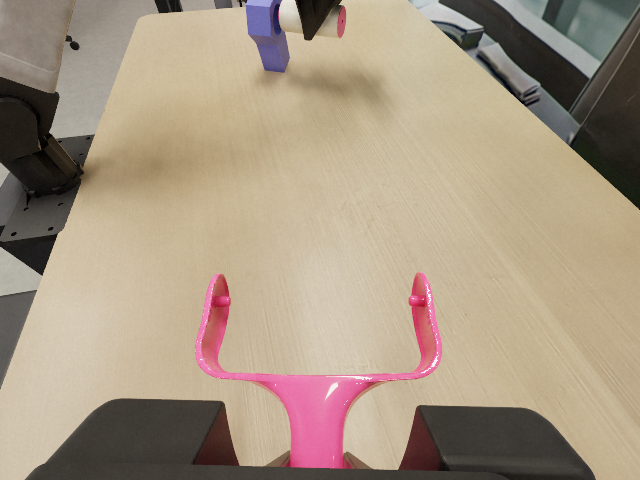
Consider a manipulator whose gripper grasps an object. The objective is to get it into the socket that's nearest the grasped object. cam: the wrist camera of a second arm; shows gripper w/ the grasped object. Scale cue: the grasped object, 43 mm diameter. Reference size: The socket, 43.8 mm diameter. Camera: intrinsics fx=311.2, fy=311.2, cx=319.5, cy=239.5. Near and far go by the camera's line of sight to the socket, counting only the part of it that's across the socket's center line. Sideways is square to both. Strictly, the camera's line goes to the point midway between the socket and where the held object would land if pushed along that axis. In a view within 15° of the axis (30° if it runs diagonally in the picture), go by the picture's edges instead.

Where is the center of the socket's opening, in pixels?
(277, 20)
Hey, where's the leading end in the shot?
(284, 15)
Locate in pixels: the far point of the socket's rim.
(282, 20)
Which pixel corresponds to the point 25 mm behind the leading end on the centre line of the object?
(297, 17)
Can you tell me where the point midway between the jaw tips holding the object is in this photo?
(313, 34)
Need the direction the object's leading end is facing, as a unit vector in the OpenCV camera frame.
[-0.93, -0.27, 0.23]
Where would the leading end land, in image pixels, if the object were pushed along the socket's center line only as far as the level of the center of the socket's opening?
(277, 15)
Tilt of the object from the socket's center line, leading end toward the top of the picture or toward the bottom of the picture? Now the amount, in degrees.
1° up
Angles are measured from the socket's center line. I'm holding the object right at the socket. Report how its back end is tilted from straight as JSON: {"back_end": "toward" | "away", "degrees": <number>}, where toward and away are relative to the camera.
{"back_end": "toward", "degrees": 6}
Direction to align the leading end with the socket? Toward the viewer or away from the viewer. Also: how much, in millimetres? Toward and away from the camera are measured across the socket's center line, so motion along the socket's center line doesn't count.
Can't tell exactly from this view: somewhere between 7.0 mm toward and 13.0 mm away. I'd look again from closer, or from another side.
